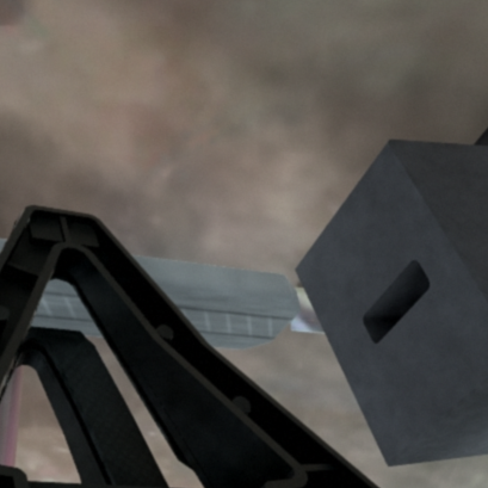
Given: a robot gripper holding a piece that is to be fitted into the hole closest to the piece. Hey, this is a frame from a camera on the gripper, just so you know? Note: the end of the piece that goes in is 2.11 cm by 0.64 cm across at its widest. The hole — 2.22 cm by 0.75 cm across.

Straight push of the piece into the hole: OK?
No. Tilt the piece's rear end 7 degrees toward the bottom of the picture and 3 degrees to the near side, pivoting on its leading end. Twist it 5 degrees counterclockwise, as seen from its rear end. Move the piece 2 mm toward the top of the picture. Then slide it straight in.
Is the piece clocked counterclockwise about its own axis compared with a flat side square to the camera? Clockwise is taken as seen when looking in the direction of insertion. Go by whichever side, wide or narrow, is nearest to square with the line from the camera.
Yes
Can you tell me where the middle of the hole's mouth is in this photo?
(394, 302)
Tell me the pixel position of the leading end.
(284, 315)
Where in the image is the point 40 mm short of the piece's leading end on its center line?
(97, 295)
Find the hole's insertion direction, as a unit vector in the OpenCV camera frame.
[0.92, 0.00, 0.39]
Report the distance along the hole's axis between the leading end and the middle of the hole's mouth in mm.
28 mm
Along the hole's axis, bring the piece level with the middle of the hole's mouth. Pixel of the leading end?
(394, 312)
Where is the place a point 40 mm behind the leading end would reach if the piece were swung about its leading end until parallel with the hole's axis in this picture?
(99, 322)
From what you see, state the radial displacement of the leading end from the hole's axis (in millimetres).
2 mm
